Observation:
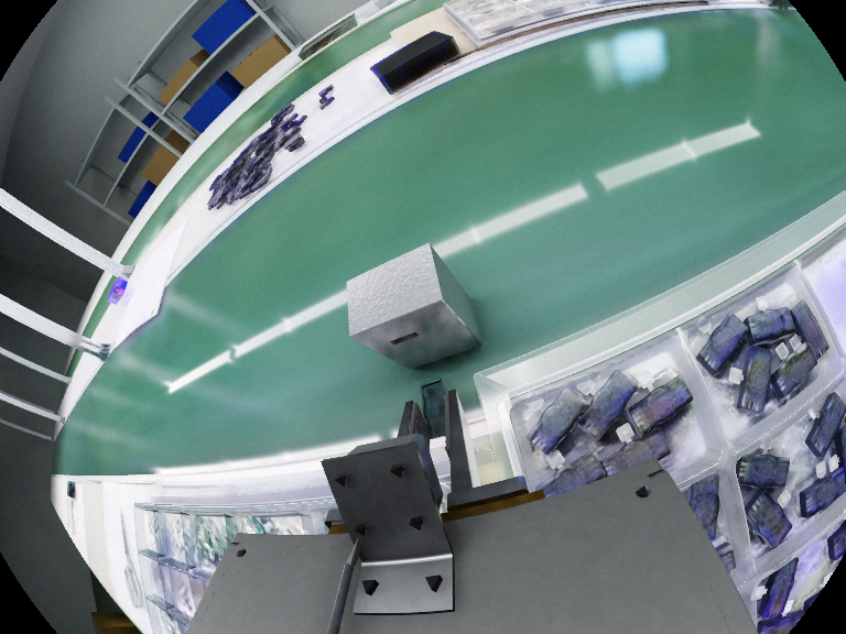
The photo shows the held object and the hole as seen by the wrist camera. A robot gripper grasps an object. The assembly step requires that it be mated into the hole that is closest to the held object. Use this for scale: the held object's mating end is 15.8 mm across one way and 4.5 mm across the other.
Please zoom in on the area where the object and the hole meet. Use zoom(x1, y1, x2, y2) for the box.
zoom(350, 300, 500, 450)
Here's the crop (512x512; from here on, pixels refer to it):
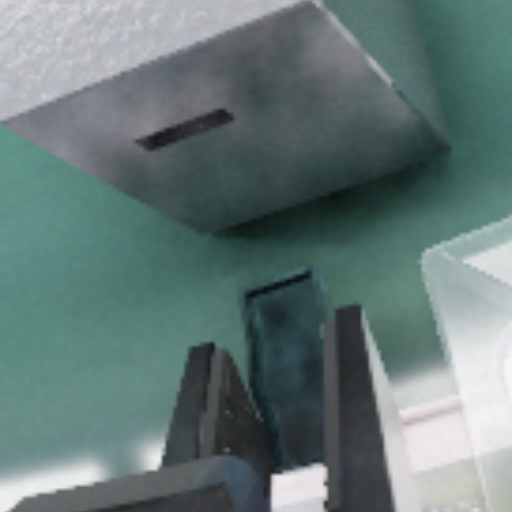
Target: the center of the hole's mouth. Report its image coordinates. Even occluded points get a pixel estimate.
(184, 130)
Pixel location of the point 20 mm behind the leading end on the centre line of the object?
(303, 390)
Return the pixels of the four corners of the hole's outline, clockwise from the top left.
(132, 141), (222, 107), (237, 119), (149, 151)
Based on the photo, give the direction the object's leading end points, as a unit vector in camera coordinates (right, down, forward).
[-0.17, -0.85, 0.50]
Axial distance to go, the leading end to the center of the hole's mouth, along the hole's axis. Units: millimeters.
22.4 mm
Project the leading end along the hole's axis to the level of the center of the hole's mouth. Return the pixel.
(259, 162)
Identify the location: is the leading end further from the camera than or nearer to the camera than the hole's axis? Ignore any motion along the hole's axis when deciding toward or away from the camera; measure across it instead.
further
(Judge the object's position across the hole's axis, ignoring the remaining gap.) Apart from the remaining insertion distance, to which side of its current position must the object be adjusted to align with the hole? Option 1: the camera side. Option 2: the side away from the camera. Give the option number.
1
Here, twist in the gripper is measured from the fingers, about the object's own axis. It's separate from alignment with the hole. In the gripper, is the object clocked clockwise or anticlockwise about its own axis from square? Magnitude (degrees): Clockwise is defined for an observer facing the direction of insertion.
11° anticlockwise
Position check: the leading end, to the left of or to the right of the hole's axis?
right
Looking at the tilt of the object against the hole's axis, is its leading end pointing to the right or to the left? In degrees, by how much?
1° left
